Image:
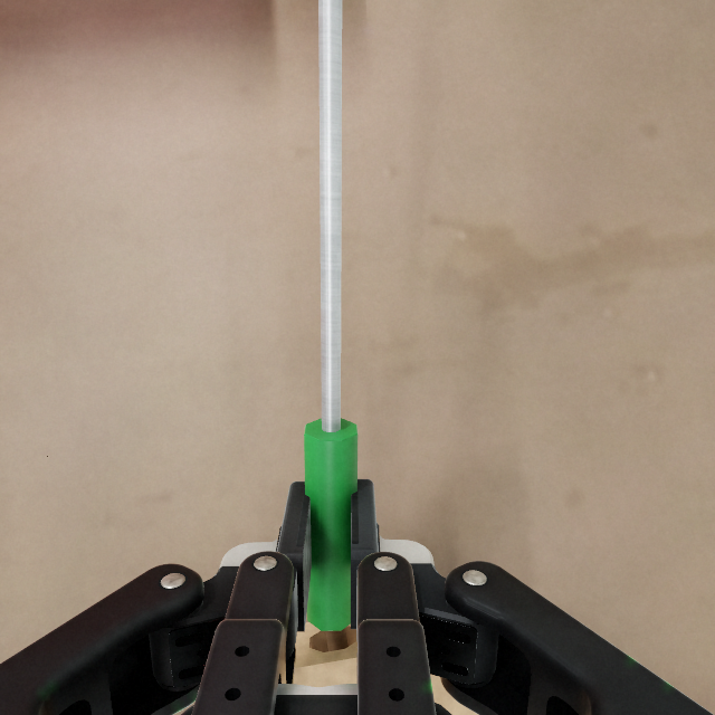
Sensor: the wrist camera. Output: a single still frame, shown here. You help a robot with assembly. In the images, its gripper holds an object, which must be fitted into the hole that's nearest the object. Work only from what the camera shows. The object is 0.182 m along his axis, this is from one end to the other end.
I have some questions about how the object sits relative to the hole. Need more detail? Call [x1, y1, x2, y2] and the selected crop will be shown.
[260, 435, 540, 715]
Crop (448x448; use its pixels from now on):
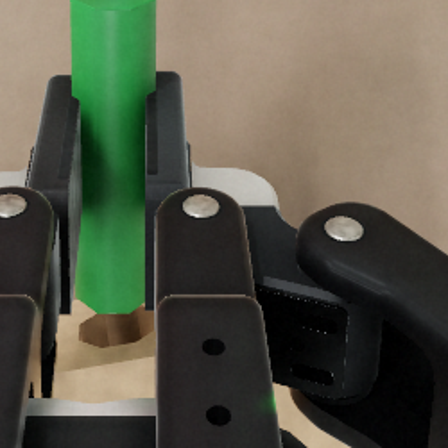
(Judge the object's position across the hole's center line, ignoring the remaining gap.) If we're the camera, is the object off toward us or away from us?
toward us
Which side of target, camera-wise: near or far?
Near.
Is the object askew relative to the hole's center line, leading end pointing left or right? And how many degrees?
Left, 7°
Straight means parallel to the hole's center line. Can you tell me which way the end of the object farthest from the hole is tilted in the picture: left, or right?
Right
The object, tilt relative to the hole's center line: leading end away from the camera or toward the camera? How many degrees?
Away, 18°
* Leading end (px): [114, 287]
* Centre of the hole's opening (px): [119, 325]
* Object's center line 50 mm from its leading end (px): [113, 44]
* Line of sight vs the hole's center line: 65°
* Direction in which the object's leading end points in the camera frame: [-0.01, 0.95, 0.32]
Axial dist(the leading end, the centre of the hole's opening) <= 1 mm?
No
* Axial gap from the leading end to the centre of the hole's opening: 9.0 mm
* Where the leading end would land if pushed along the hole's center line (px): [121, 334]
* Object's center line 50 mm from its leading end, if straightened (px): [70, 20]
